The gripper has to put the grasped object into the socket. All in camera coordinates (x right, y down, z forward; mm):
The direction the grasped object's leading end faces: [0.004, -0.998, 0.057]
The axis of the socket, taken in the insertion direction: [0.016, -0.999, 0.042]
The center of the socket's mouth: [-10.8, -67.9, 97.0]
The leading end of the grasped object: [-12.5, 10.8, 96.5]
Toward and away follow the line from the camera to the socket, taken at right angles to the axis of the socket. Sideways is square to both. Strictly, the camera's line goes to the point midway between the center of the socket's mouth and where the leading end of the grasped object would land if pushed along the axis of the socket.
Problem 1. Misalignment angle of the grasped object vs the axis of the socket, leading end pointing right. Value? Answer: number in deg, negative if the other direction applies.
-1

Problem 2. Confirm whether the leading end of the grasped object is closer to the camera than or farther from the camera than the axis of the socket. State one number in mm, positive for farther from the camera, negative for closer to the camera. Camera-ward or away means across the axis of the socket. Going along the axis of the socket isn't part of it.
3

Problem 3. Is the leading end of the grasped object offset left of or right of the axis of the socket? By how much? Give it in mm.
0 mm

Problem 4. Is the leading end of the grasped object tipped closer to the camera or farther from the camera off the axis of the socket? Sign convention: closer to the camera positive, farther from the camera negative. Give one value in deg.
-1
